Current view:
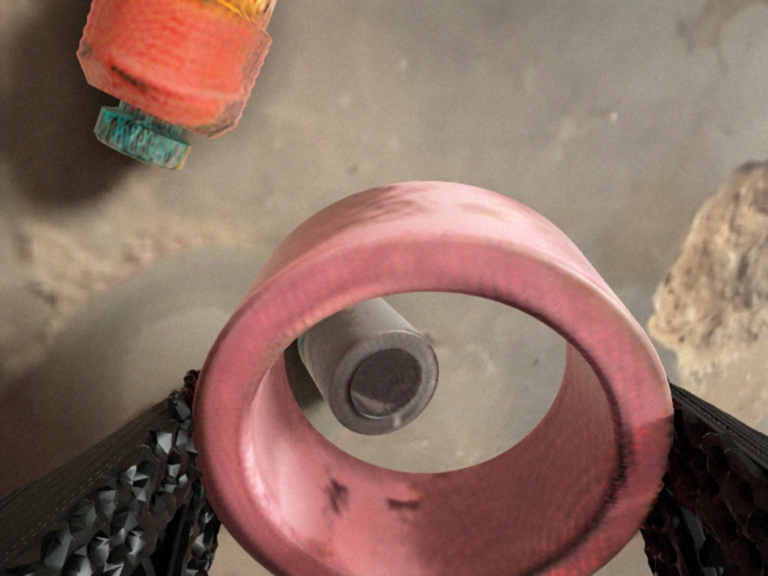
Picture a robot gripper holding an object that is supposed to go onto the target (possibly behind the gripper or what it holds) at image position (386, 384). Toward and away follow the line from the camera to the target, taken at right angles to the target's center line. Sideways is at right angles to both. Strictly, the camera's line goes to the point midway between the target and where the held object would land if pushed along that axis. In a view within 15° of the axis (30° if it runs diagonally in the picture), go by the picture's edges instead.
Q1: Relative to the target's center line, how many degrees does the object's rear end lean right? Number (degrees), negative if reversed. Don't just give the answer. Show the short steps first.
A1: Leading end at [423, 360]
20 mm back along its center line: [426, 424]
If it were straight, that would be at [477, 414]
The difference has a component of 45.0 px left
At about 6.23 px/mm, that's 45.0 / 6.23 = 7.2 mm
Its rear end leans asin(7.2 / 20) = 21° that way, so its leading end points right
Answer: -21

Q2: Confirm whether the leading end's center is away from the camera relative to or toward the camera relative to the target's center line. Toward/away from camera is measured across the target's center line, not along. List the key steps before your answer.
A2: Leading end at [423, 360], target at [386, 384]
Gap along the axis ≈ 18.8 mm
Pushed straight on, it lands at [386, 323]
Its miss has a component of 46.1 px toward the camera
Scale that way ≈ 3.65 px/mm
Offset = 46.1 / 3.65 = 12.6 mm
Answer: Toward
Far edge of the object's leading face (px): [511, 482]
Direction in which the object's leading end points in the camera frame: [0.04, -0.40, 0.92]
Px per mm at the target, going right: 4.4
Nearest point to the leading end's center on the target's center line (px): [422, 428]
